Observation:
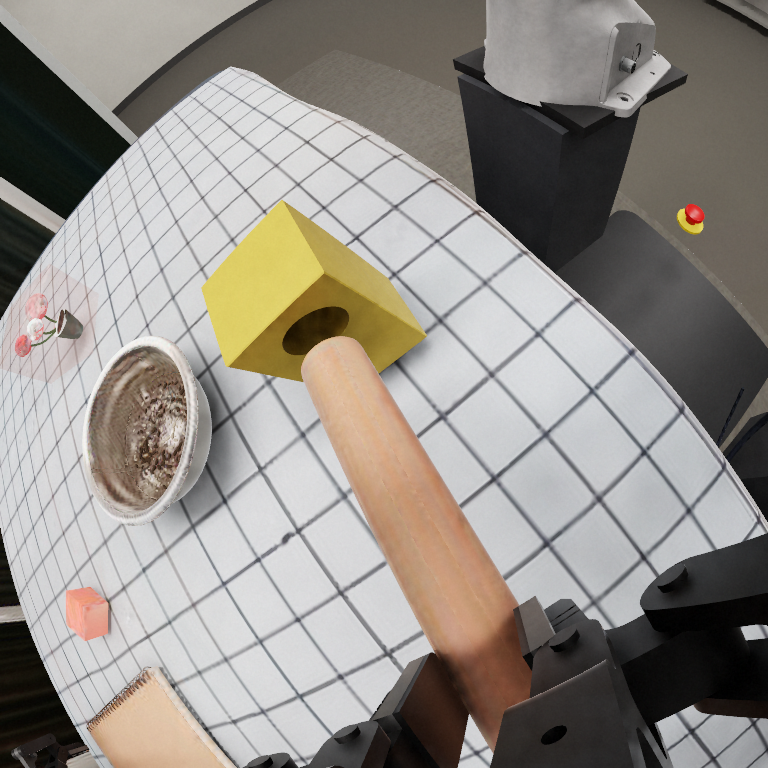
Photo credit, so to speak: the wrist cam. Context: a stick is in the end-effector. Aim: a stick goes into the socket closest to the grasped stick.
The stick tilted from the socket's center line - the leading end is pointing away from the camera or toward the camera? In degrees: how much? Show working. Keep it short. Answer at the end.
If it were straight, the stick would be seen about 62° from end-on
It's seen about 47° from end-on
Its back end leans 62 - 47 = 15° toward the camera, so its leading end points away from the camera
So: 15 deg away
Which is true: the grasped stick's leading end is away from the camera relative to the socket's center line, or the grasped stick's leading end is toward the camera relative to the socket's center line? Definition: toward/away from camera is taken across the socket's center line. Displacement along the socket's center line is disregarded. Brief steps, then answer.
Leading end at (329, 358), socket at (316, 332)
Gap along the axis ≈ 18.2 mm
Pushed straight in, it lands at (312, 325)
Its miss has a component of 8.0 px toward the camera
Scale that way ≈ 1.24 px/mm
Offset = 8.0 / 1.24 = 6.5 mm
So: Toward
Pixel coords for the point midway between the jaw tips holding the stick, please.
(491, 668)
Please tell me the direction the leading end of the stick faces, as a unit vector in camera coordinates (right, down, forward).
[-0.42, -0.70, 0.58]
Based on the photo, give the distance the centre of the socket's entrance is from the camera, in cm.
17.3 cm
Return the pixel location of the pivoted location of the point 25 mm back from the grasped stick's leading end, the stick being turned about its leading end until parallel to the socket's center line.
(356, 410)
